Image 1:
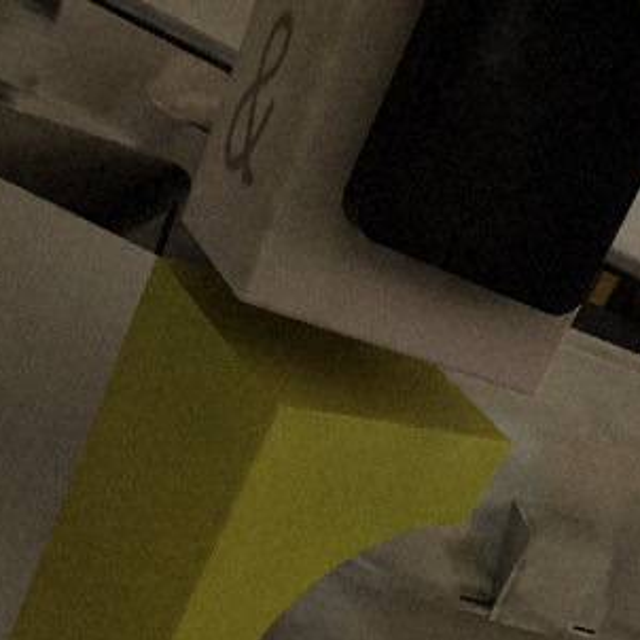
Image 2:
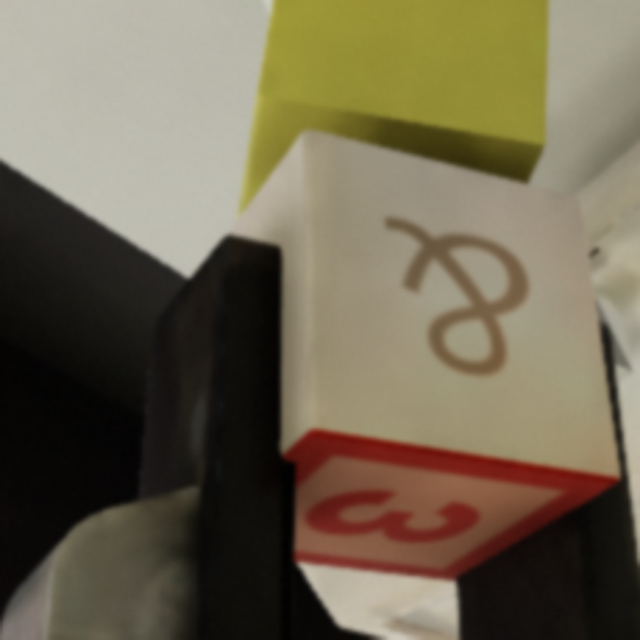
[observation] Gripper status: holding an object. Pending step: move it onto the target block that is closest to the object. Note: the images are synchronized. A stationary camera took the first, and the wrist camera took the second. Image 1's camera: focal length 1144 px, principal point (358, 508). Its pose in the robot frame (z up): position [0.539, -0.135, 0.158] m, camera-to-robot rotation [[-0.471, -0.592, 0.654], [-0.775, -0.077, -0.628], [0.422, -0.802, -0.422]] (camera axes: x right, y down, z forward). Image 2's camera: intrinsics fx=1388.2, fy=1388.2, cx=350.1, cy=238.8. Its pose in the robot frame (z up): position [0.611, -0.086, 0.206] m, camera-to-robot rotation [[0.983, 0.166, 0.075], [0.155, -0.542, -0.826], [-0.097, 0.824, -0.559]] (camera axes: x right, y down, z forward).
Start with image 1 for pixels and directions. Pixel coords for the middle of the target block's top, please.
(334, 347)
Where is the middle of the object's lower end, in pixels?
(348, 305)
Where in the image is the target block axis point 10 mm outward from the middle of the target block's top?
(377, 257)
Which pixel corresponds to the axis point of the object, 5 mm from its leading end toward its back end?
(367, 257)
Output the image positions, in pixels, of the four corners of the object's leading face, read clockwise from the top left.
(178, 221), (428, 308), (539, 400), (235, 301)
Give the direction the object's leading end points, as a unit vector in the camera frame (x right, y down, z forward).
[-0.37, 0.87, 0.31]
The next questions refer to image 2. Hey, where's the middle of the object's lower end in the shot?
(379, 238)
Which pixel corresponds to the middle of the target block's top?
(377, 204)
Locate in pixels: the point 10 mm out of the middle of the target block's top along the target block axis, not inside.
(369, 284)
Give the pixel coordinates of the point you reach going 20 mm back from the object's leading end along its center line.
(388, 416)
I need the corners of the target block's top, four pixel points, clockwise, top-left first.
(254, 93), (549, 145), (480, 296), (229, 254)
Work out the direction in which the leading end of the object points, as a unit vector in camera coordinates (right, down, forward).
[-0.03, -0.85, 0.52]
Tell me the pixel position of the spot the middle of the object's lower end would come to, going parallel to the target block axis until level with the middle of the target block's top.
(382, 203)
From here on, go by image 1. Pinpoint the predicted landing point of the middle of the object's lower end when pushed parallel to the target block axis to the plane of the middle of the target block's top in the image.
(329, 344)
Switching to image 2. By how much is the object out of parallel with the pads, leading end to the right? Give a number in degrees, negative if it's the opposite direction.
0
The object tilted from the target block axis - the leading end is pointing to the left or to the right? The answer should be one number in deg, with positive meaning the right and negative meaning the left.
-8
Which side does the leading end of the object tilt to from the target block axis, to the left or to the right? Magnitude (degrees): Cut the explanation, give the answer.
8° left
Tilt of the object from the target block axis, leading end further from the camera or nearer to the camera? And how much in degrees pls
2° nearer
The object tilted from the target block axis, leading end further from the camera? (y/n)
no
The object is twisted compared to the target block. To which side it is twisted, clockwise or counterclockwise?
Clockwise
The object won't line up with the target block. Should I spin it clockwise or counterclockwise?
Spin it 17° counterclockwise.
